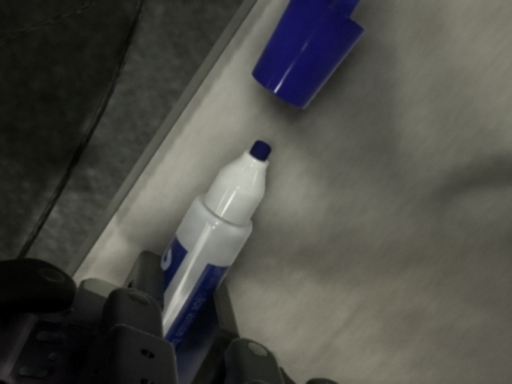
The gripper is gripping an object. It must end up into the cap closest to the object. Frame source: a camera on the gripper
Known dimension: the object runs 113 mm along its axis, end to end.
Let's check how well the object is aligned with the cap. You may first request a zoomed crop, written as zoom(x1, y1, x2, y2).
zoom(180, 50, 400, 270)
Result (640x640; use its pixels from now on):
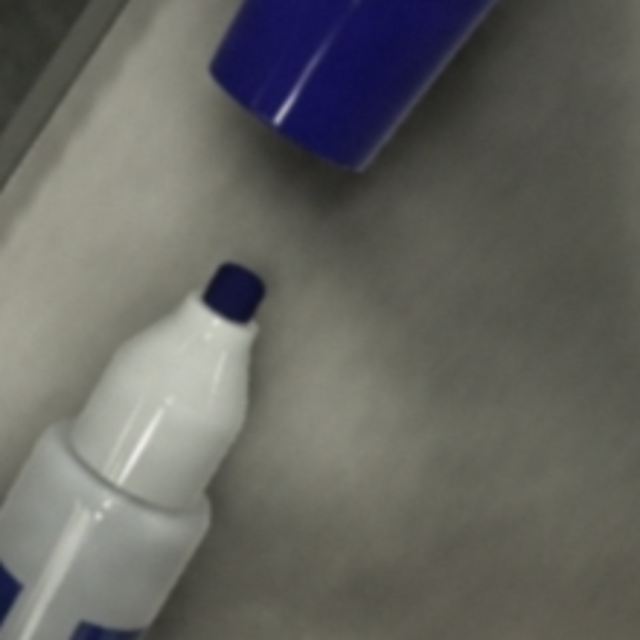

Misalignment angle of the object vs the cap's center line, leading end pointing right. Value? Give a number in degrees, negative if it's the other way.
-3

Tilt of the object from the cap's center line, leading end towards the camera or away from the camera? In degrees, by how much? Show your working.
Leading end at (249, 266)
30 mm back along its center line: (89, 542)
If it were straight, that would be at (74, 530)
The difference has a component of 2.5 px towards the camera
At about 4.5 px/mm, that's 2.5 / 4.5 = 0.6 mm
Its tail end leans asin(0.6 / 30) = 1° that way, so its leading end points away from the camera
So: 1° away

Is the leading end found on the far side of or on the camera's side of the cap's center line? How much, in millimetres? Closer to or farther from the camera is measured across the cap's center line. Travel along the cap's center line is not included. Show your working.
Leading end at (249, 266), cap at (285, 118)
Gap along the axis ≈ 12.9 mm
Pushed straight in, it lands at (332, 142)
Its miss has a component of 5.4 px away from the camera
Scale that way ≈ 1.95 px/mm
Offset = 5.4 / 1.95 = 2.8 mm
So: 2.8 mm to the far side

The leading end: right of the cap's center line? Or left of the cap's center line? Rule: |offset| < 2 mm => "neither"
Right

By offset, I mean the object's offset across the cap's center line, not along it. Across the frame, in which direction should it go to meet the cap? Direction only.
left
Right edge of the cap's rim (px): (353, 163)
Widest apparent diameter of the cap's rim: 162 px
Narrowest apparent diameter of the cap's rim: 27 px
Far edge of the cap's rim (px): (293, 107)
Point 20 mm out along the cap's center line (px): (159, 311)
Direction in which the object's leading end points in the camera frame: [0.49, -0.82, -0.30]
